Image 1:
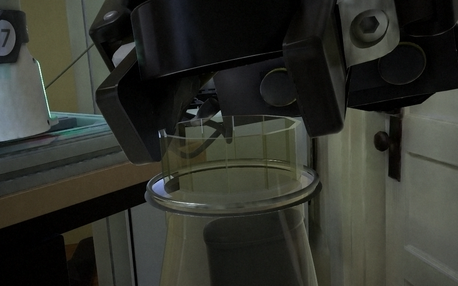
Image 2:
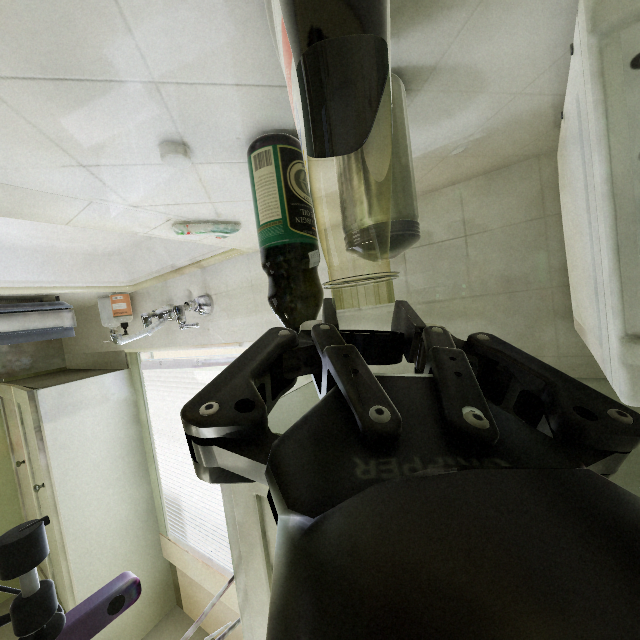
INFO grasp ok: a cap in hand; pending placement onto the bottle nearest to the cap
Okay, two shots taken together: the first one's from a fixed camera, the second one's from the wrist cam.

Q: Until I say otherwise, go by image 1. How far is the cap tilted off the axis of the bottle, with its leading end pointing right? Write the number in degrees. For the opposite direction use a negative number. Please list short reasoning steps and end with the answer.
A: Leading end at (226, 66)
10 mm back along its center line: (217, 24)
If it were straight, that would be at (224, 23)
The difference has a component of 6.4 px left
At about 4.27 px/mm, that's 6.4 / 4.27 = 1.5 mm
Its tail end leans asin(1.5 / 10) = 9° that way, so its leading end points right
Final answer: 9
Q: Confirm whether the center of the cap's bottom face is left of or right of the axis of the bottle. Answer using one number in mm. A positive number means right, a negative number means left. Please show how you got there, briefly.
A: Leading end at (226, 66), bottle at (229, 125)
Gap along the axis ≈ 14.2 mm
Pushed straight on, it lands at (230, 125)
Its miss has a component of 1.2 px right
Scale that way ≈ 4.11 px/mm
Offset = 1.2 / 4.11 = 0.3 mm
Final answer: 0.3
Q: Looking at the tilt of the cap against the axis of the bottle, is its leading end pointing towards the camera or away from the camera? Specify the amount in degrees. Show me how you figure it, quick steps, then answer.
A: If it were straight, the cap would be seen about 88° from end-on
It's seen about 93° from end-on
Its tail end leans 93 - 88 = 5° away from the camera, so its leading end points towards the camera
Final answer: towards, 5 deg
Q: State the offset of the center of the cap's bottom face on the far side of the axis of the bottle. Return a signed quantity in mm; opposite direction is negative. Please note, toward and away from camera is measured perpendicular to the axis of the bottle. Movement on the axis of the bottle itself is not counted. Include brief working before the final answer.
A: Leading end at (226, 66), bottle at (229, 125)
Gap along the axis ≈ 14.2 mm
Pushed straight on, it lands at (230, 125)
Its miss has a component of 0.1 px towards the camera
Scale that way ≈ 0.64 px/mm
Offset = 0.1 / 0.64 = 0.2 mm
Final answer: -0.2
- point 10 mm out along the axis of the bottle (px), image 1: (226, 83)
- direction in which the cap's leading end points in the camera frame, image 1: [0.21, 0.97, 0.11]
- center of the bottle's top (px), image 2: (363, 306)
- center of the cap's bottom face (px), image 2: (367, 331)
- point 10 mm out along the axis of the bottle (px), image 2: (365, 324)
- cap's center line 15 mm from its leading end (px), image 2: (366, 357)
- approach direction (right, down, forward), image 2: [-0.14, -0.99, -0.04]
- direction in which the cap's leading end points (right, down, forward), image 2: [0.03, -1.00, -0.02]
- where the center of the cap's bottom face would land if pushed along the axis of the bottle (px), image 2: (363, 306)
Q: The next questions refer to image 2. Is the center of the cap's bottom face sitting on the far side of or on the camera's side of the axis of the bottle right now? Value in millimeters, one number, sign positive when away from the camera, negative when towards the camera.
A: 0.1
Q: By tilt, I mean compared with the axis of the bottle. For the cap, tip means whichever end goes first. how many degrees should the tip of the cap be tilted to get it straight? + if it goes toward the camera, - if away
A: +3°
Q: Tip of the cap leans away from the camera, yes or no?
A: Yes
